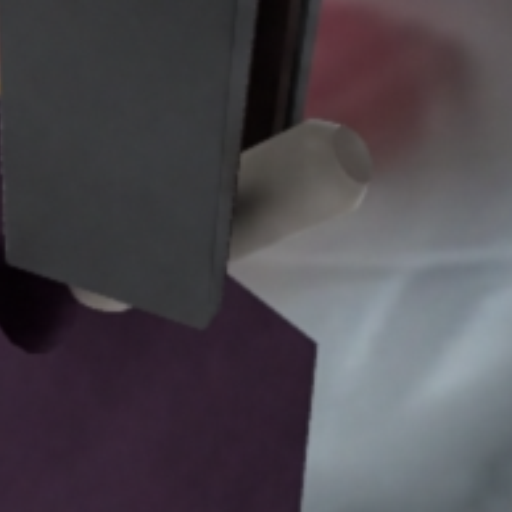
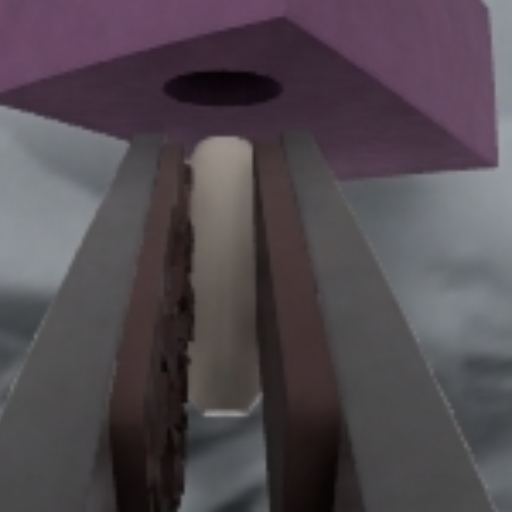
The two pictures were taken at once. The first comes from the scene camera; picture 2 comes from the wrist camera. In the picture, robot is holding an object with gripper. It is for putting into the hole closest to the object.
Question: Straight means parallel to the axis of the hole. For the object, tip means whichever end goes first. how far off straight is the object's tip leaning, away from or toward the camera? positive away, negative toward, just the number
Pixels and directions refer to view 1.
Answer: +5°
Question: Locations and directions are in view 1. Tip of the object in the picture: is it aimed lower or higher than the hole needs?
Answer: lower
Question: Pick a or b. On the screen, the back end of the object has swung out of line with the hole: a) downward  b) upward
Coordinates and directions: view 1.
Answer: b
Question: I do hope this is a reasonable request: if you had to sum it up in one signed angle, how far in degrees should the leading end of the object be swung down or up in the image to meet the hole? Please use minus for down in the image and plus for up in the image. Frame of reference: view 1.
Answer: +11°
